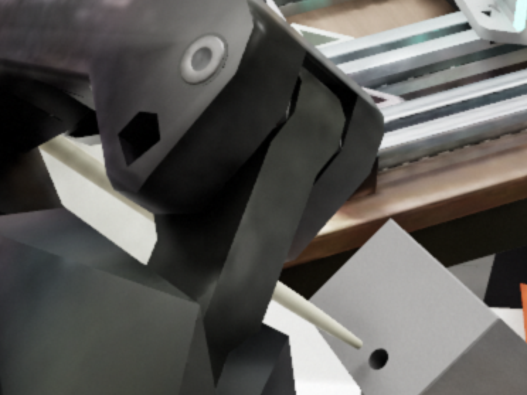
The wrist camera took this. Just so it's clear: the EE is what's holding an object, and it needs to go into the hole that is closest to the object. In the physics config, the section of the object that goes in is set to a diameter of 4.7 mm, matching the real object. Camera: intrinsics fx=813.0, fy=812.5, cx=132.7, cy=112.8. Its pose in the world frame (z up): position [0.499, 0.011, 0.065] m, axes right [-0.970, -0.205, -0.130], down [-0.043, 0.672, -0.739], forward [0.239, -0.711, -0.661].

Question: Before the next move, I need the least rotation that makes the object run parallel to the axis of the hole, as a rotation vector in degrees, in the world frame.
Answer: [5, 1, -4]
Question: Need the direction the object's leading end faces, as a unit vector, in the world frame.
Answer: [-0.59, -0.14, -0.80]
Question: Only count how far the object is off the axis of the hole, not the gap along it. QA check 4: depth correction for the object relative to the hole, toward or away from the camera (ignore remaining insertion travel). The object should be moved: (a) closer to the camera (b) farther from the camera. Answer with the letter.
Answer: a
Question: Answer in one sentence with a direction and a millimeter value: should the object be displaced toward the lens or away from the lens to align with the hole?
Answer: It should be displaced 4 mm toward the lens.
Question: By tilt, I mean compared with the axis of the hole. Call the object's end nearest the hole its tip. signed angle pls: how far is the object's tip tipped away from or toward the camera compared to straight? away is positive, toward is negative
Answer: +6°
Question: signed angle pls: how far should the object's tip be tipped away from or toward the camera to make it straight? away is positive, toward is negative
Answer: -6°
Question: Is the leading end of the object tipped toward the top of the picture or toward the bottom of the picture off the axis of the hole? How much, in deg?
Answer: 3° up
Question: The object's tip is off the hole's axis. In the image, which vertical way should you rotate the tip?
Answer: Down
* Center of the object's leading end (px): (359, 345)
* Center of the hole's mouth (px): (378, 359)
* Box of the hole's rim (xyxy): [368, 348, 388, 369]
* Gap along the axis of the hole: 5 mm
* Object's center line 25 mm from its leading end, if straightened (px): (306, 302)
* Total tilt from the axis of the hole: 7°
